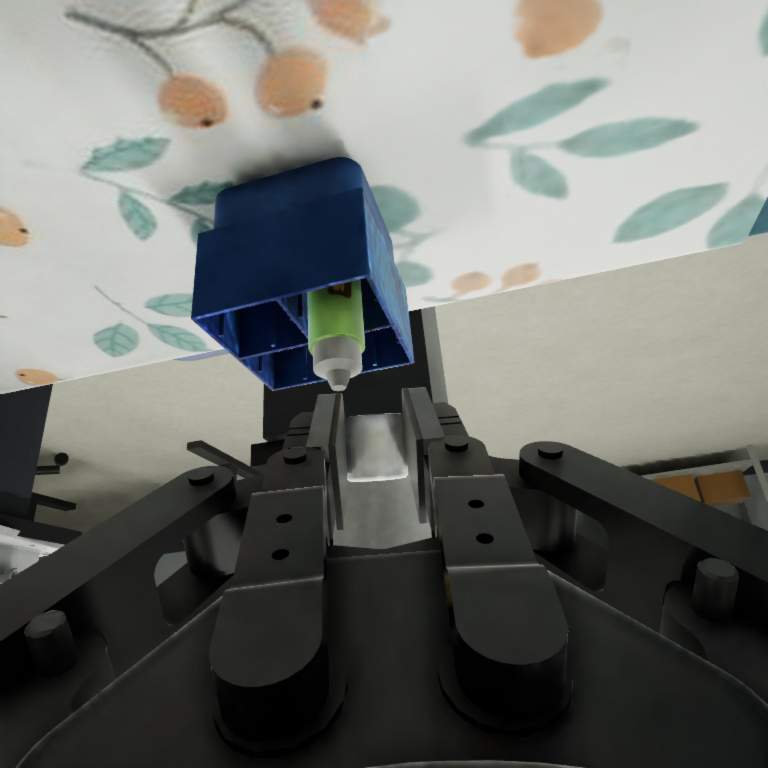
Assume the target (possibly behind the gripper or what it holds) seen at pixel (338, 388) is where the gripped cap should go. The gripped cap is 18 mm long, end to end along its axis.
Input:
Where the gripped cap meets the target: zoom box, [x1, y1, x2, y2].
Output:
[270, 340, 430, 500]
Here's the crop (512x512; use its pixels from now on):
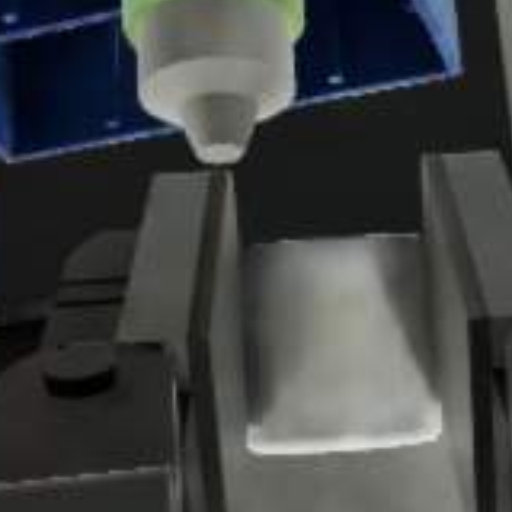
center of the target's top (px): [220, 153]
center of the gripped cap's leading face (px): [330, 243]
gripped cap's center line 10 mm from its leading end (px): [337, 353]
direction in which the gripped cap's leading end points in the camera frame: [-0.07, -0.99, 0.12]
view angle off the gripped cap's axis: 86°
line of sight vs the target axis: 65°
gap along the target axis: 10.9 mm
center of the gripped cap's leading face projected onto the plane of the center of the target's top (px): [322, 136]
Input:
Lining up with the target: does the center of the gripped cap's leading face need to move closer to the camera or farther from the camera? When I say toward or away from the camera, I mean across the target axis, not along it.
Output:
farther
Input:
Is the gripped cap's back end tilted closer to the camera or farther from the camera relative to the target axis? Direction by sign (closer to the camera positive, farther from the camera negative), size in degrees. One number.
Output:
-18
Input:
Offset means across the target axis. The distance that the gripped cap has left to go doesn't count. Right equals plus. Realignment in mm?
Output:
-9.7 mm
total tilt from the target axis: 18°
